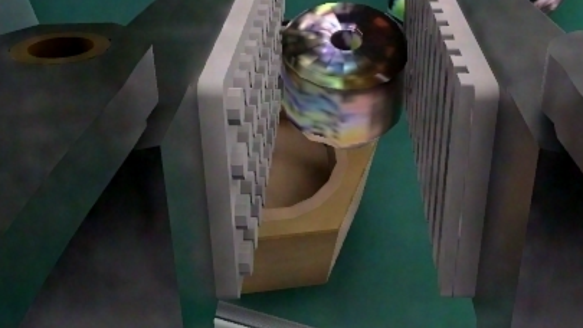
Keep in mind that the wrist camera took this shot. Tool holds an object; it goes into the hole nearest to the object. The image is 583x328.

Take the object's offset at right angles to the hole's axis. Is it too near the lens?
Yes
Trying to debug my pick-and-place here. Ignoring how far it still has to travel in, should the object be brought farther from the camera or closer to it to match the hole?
Farther
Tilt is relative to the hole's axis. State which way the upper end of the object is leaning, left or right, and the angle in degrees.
Left, 4 degrees
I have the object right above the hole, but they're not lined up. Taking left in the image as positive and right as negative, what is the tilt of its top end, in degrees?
4°
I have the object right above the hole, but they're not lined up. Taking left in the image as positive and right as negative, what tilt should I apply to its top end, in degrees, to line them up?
-4°
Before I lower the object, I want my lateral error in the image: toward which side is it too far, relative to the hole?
The right.
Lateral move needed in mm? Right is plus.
-11.8 mm
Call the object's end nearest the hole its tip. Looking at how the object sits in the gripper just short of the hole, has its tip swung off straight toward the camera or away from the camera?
Its tip has swung 12° toward the camera.
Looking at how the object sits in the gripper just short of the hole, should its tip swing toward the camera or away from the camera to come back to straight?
Its tip should swing 12° away from the camera.
